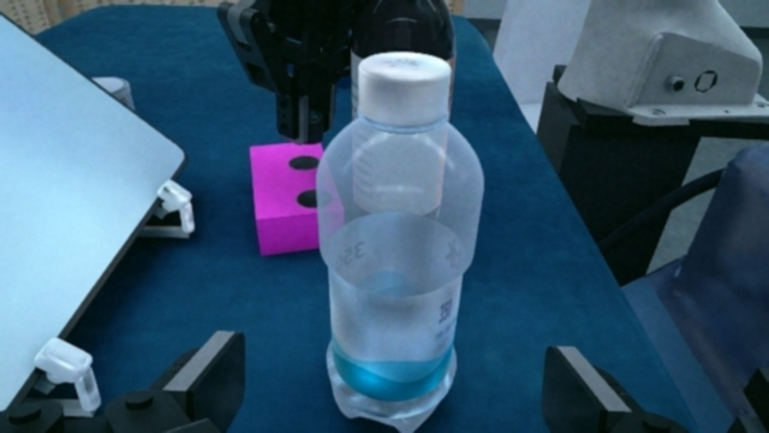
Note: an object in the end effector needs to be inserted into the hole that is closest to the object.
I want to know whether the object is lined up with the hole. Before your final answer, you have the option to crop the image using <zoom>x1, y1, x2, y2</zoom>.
<zoom>260, 90, 390, 220</zoom>
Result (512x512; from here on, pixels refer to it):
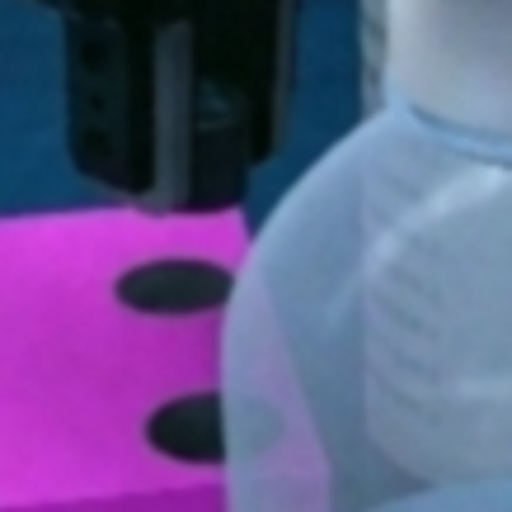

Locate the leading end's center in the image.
(189, 187)

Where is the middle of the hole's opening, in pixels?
(175, 285)

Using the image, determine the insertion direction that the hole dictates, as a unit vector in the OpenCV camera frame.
[-0.02, 0.83, 0.56]

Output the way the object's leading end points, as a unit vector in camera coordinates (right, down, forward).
[-0.09, 0.81, 0.58]

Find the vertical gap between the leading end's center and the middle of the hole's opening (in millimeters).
24.0

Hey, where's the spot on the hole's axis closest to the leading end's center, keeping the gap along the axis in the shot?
(167, 173)

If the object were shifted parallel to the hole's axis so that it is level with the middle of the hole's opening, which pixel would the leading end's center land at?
(196, 300)

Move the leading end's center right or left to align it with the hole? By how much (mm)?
3.9 mm left

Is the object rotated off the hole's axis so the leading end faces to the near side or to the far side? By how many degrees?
3° to the far side

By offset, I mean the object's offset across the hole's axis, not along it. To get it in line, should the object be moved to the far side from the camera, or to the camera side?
To the far side from the camera, 6.6 mm.

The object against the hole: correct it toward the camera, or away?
away
